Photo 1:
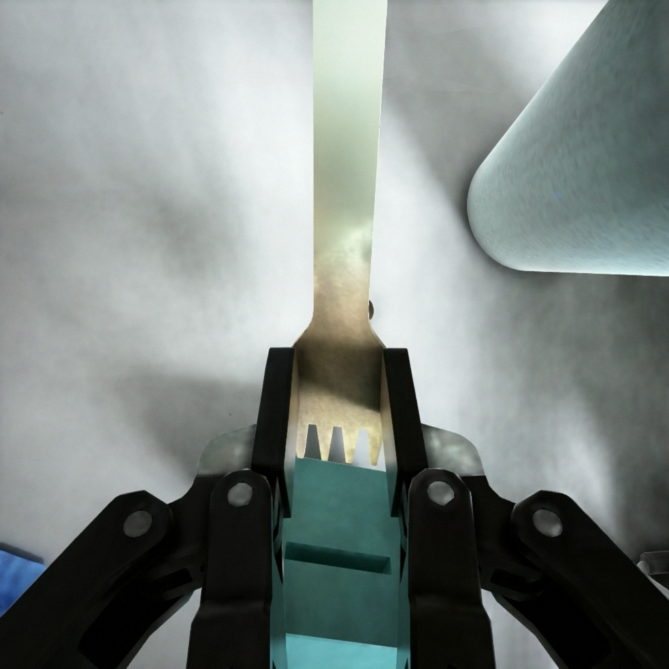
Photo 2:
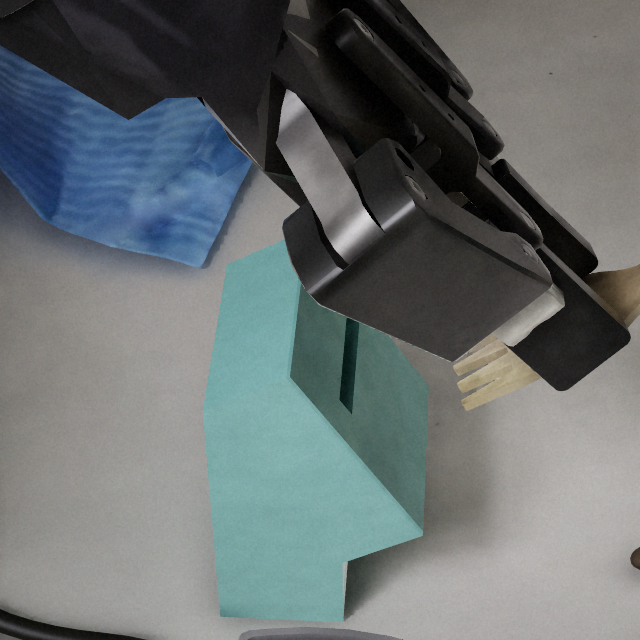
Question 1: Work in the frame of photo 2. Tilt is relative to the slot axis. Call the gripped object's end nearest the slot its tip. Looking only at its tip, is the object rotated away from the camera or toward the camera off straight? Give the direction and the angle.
Toward the camera, 11.2°

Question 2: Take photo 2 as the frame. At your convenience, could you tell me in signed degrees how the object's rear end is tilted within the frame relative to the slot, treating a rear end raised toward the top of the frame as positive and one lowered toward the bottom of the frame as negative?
+6.0°

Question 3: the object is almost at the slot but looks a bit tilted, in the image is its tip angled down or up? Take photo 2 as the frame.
its tip is angled down.

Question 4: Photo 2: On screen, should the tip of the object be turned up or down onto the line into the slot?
up

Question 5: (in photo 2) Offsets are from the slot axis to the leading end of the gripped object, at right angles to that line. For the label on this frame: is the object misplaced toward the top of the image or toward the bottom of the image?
Bottom

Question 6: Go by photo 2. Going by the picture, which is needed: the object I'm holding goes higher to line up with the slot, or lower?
higher

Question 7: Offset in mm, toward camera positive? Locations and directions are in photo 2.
-17.7 mm

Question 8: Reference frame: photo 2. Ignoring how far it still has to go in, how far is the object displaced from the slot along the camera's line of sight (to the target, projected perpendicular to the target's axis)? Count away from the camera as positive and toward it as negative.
+17.7 mm

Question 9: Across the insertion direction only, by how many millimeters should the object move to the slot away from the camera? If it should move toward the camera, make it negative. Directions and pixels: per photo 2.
-17.7 mm
